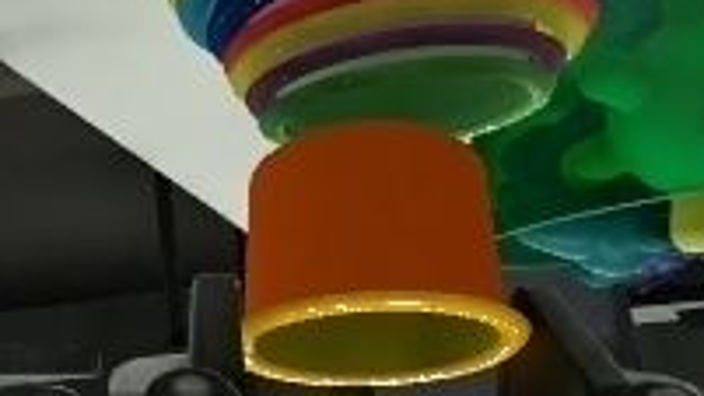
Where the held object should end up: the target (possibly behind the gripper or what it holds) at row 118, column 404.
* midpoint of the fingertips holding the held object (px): (366, 322)

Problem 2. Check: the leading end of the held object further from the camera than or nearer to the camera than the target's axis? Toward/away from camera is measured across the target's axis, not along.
nearer
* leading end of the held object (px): (365, 170)
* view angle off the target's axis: 75°

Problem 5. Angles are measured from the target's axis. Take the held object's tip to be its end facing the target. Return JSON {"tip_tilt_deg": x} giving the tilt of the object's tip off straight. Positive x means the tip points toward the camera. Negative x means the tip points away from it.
{"tip_tilt_deg": -14}

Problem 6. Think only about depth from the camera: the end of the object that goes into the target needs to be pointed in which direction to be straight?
Toward the camera

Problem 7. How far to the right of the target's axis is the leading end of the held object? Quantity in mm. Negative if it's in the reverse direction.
-8

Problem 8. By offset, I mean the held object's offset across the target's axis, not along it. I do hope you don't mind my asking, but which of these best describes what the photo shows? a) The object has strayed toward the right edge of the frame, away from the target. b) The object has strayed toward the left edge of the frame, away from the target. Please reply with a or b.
b
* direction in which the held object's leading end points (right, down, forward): [-0.01, -0.95, 0.30]
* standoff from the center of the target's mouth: 11 mm
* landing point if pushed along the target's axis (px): (359, 111)
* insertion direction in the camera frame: [-0.09, -0.99, 0.07]
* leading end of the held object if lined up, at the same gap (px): (410, 174)
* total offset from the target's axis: 12 mm
